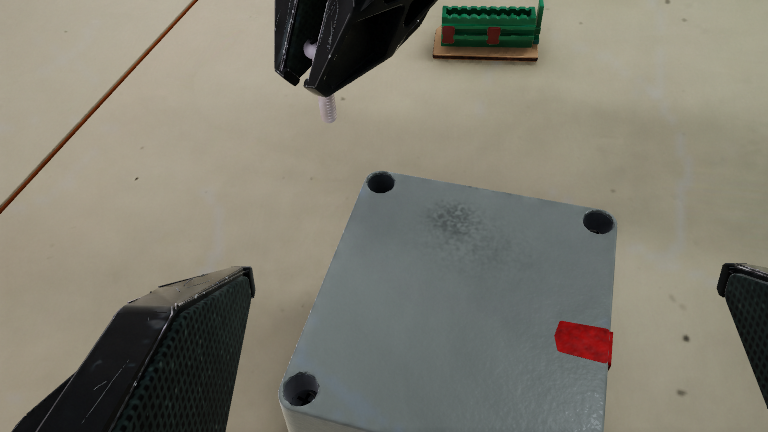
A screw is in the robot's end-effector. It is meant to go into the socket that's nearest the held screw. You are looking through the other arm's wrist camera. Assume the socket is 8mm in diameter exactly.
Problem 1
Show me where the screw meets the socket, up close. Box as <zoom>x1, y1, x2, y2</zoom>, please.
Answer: <zoom>230, 0, 480, 250</zoom>
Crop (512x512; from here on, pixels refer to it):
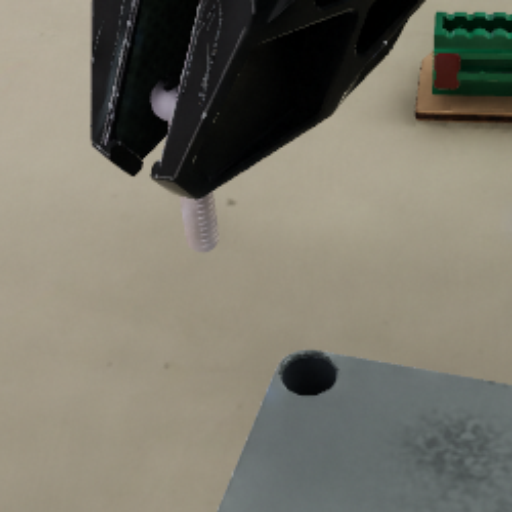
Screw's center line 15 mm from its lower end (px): (189, 147)
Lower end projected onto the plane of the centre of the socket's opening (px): (225, 396)
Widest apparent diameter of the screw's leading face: 33 px
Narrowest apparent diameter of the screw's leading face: 21 px
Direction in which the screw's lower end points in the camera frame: [0.04, 0.65, 0.76]
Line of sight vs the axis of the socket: 43°
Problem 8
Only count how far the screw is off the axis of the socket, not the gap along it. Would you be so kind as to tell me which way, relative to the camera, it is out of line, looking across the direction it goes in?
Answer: Toward the camera
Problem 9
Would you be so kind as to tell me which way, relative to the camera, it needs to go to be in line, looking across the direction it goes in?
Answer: Away from the camera
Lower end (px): (203, 244)
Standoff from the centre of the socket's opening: 29.1 mm
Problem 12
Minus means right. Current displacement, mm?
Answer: 12.4 mm
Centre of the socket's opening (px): (309, 373)
